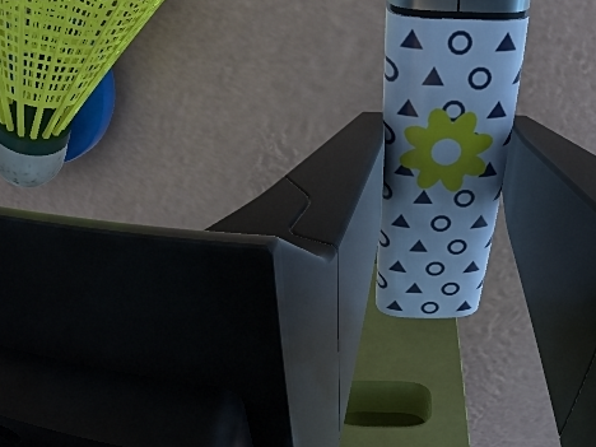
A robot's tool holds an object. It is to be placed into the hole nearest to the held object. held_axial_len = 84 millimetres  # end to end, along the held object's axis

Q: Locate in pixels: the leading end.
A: (426, 300)
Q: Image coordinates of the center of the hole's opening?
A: (381, 403)
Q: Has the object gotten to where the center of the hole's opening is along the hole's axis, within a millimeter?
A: no
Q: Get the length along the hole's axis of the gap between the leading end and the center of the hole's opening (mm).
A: 25
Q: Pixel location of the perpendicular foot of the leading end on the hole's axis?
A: (384, 342)
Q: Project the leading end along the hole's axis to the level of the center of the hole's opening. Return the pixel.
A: (418, 364)
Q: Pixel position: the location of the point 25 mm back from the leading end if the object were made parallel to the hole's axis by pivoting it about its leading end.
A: (435, 216)
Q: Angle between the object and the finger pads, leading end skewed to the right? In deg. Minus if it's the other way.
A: 0
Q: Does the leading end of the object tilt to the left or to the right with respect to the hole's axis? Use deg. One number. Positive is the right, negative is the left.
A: 0
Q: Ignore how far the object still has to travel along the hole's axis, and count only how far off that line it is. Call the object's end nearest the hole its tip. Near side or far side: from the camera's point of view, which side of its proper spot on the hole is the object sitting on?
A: Far side
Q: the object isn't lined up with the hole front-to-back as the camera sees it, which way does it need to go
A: forward, toward the camera
